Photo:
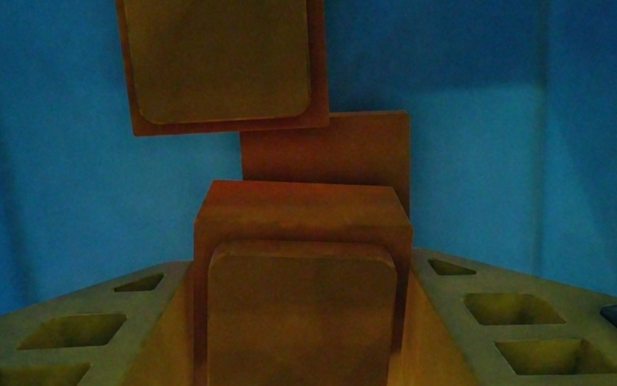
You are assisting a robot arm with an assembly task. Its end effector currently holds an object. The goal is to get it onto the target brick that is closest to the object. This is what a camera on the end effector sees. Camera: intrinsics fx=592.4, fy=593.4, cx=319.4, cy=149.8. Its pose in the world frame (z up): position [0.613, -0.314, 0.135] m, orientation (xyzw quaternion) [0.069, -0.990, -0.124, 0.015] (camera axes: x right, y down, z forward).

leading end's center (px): (299, 266)
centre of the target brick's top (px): (330, 275)
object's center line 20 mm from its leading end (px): (299, 325)
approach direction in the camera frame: [-0.01, -0.25, 0.97]
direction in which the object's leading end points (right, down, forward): [-0.04, -0.25, 0.97]
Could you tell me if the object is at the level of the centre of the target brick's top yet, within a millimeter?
no
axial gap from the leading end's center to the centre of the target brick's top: 8.6 mm
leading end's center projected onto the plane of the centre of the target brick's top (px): (300, 247)
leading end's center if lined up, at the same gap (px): (331, 296)
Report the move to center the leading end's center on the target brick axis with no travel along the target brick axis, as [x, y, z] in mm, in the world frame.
[-6.7, 5.3, 0.0]
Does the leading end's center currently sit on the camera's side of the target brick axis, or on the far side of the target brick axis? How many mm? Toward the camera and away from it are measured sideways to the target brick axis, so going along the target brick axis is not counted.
camera's side, 6.2 mm
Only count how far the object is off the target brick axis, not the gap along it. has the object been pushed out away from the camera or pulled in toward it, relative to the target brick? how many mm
pulled in toward the camera, 6.2 mm
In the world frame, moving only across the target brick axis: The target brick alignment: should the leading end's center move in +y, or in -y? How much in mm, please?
+y, 5.3 mm
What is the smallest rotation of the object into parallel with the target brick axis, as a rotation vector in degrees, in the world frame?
[0, 1, 0]
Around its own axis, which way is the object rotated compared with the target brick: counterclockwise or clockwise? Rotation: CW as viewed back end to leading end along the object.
clockwise
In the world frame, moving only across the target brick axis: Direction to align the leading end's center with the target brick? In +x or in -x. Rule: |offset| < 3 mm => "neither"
-x
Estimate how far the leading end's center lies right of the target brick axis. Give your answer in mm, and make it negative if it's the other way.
-5.8
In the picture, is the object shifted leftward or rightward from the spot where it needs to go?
It's shifted leftward.
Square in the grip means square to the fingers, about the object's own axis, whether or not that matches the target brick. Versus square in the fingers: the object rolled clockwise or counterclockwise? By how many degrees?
clockwise, 4.9°
